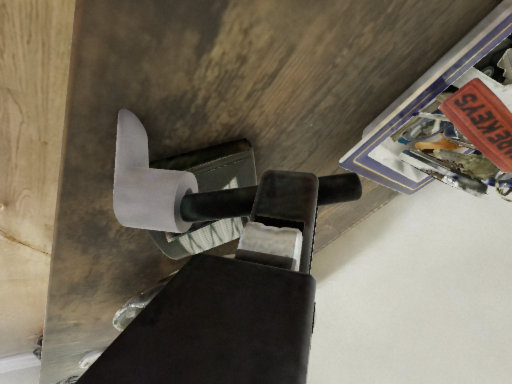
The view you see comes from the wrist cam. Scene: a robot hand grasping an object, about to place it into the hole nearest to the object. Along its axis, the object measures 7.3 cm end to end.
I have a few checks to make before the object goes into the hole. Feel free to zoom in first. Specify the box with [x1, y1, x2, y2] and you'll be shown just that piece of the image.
[140, 150, 270, 280]
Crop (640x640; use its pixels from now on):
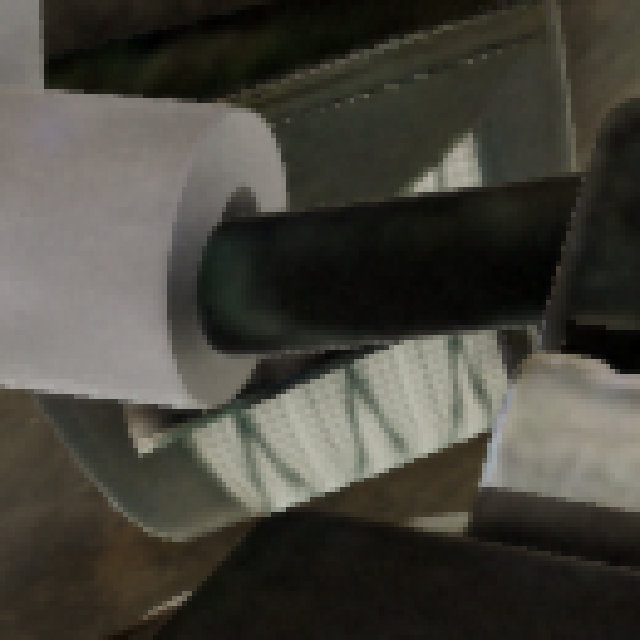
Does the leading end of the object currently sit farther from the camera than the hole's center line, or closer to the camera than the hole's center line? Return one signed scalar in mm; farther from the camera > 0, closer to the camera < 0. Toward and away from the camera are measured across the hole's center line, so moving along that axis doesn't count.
-8.6
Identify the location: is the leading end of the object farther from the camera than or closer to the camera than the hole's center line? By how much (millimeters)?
closer, 8.6 mm
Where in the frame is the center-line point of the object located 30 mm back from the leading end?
[550, 246]
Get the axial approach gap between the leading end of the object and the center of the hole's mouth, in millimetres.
1.9 mm
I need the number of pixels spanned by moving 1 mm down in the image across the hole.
10.6
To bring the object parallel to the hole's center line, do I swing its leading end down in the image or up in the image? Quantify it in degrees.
up, 13 deg
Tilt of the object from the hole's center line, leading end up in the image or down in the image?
down
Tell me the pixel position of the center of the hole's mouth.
[234, 257]
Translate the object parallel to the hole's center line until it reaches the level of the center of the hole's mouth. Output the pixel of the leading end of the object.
[192, 288]
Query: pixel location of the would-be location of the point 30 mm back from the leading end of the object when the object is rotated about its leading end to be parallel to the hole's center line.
[553, 326]
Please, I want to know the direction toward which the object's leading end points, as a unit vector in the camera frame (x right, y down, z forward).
[-0.98, 0.13, 0.15]
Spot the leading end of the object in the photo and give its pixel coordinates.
[213, 290]
